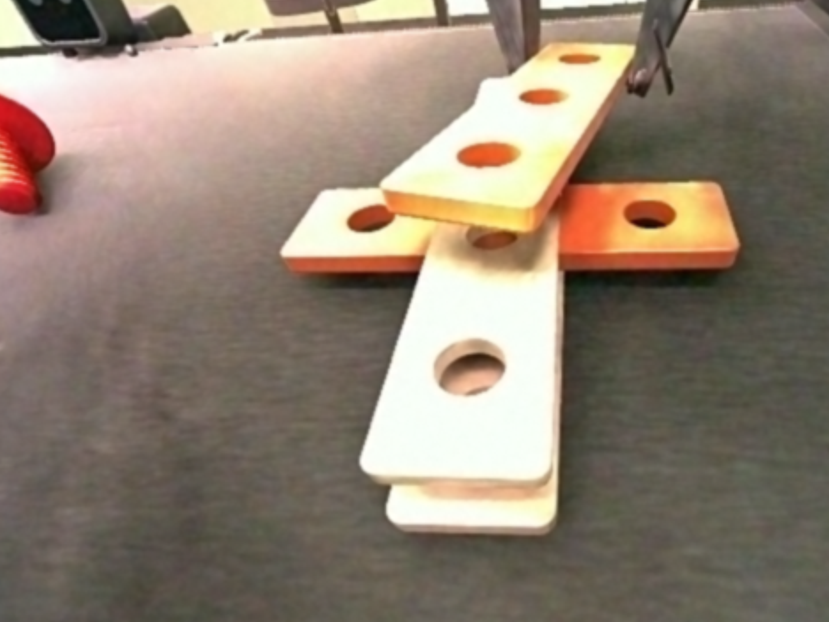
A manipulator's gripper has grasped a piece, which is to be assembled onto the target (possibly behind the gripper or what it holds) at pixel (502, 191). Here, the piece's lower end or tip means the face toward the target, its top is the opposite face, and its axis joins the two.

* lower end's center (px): [545, 118]
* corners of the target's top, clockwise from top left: [481, 78], [564, 73], [553, 481], [351, 475]
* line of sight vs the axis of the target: 61°
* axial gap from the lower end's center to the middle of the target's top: 7.8 mm
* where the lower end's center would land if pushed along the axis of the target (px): [546, 150]

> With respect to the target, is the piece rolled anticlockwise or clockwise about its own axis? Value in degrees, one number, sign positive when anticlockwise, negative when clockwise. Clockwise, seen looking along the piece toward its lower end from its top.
-15

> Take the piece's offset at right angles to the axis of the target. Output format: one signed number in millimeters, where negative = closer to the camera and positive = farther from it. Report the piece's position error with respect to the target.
18.8

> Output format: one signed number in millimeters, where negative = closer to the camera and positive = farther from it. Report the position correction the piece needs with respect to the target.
-18.8

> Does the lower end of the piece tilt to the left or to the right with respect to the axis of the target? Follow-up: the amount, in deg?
2° left

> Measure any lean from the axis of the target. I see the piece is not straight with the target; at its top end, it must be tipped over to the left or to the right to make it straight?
It must be tipped to the left.

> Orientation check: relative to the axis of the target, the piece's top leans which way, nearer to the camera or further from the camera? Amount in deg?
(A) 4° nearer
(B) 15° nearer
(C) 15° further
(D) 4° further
D

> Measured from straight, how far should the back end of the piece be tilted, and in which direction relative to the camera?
4°, toward the camera
